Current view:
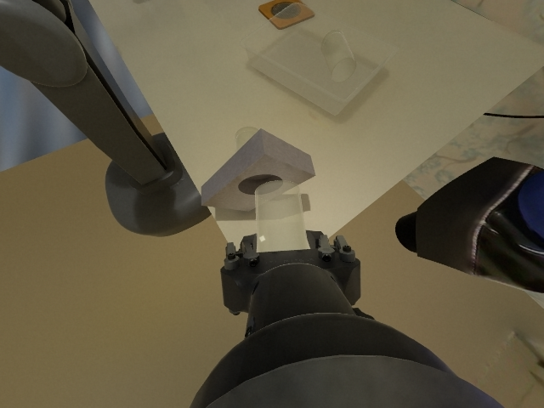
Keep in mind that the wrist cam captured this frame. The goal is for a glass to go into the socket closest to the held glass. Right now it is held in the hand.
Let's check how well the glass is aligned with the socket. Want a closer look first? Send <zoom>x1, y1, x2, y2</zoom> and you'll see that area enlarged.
<zoom>190, 110, 350, 270</zoom>
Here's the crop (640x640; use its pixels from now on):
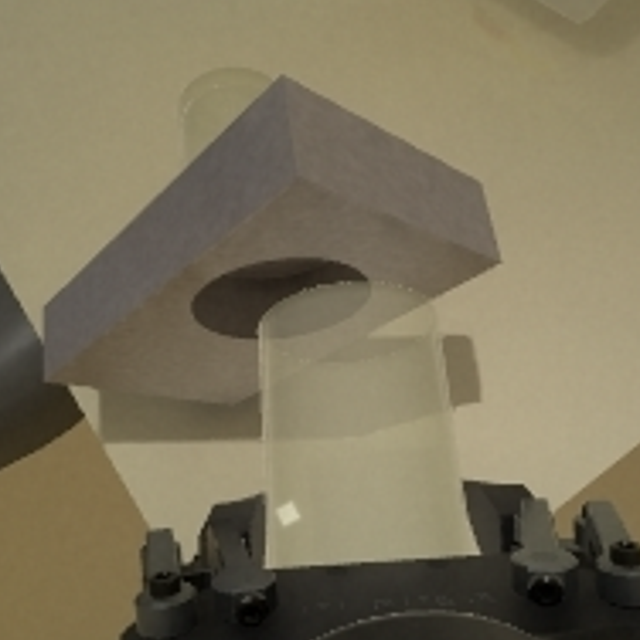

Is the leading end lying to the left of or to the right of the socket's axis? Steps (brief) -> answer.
Leading end at [348, 327], socket at [282, 303]
Gap along the axis ≈ 17.3 mm
Pushed straight in, it lands at [340, 283]
Its miss has a component of 60.4 px to the right
Scale that way ≈ 2.74 px/mm
Offset = 60.4 / 2.74 = 22.0 mm
=> right

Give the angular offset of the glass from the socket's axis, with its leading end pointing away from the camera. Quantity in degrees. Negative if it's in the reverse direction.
+4

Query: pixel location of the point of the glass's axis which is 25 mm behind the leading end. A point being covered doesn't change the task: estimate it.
[354, 392]

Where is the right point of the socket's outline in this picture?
[371, 289]

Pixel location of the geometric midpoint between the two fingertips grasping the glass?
[362, 493]

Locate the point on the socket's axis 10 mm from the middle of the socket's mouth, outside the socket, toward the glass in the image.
[285, 327]

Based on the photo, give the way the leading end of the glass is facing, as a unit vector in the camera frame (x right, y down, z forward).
[-0.07, -0.92, 0.39]
